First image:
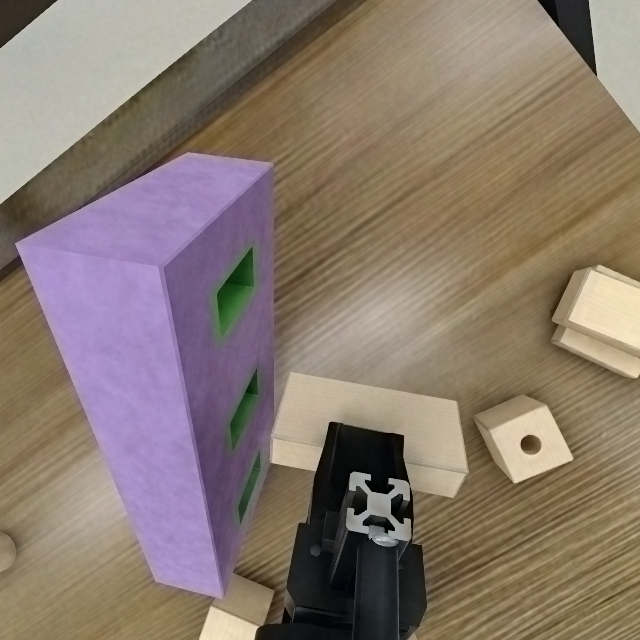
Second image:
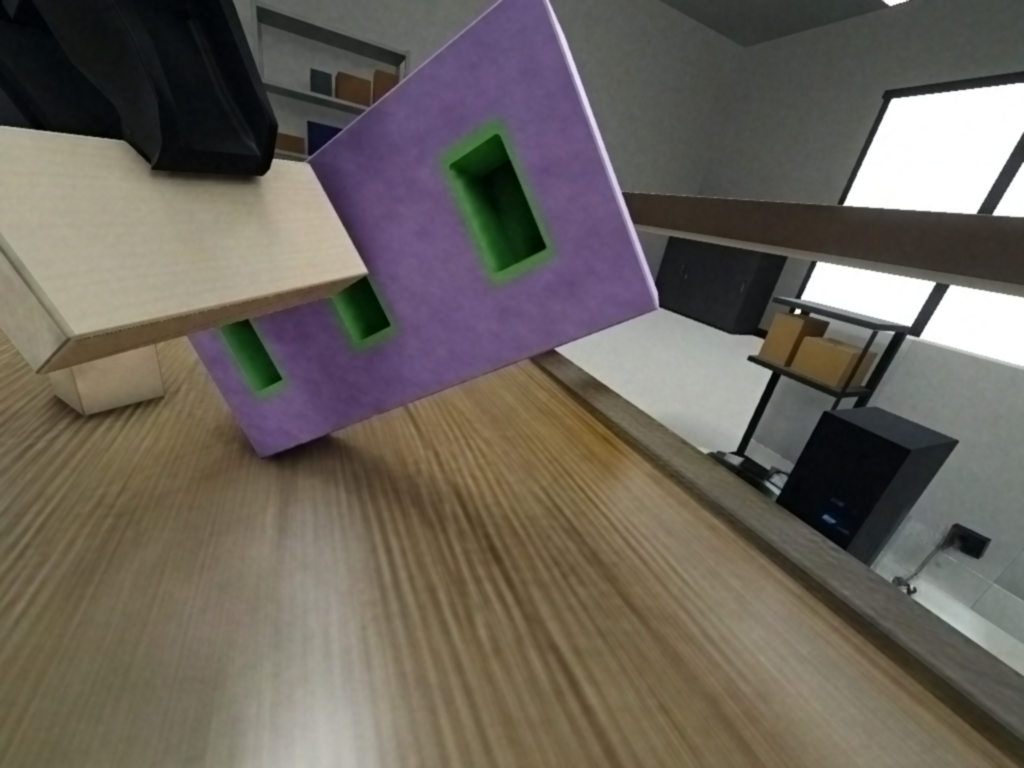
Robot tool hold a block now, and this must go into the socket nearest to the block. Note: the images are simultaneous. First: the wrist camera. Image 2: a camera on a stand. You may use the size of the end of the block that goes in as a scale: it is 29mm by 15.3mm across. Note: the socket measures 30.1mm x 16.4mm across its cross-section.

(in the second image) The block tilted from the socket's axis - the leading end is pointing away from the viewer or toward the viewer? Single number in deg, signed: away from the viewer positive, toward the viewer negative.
-1
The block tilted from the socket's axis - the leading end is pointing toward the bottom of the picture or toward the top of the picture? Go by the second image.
Up
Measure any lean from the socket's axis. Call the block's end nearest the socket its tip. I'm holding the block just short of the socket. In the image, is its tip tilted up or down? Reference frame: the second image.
Up
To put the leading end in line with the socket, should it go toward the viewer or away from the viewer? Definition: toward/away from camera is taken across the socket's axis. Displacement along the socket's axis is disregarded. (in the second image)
Away
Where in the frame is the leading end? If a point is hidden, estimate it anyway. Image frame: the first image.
[279, 415]
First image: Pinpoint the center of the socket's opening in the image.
[245, 408]
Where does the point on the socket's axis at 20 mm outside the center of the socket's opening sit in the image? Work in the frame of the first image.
[294, 418]
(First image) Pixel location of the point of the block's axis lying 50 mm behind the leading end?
[423, 441]
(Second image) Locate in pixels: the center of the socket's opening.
[350, 291]
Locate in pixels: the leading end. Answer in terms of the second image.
[322, 232]
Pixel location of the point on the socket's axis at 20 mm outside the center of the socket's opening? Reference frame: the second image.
[301, 300]
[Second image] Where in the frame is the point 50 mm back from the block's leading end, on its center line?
[80, 251]
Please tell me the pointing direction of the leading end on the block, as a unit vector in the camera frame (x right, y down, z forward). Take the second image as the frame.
[0.33, -0.38, 0.86]
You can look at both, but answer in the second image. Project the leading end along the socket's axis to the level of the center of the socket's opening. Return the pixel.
[365, 233]
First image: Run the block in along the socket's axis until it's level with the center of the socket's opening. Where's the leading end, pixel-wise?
[231, 405]
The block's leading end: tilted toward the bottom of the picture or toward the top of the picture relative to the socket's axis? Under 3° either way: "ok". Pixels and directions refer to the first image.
ok
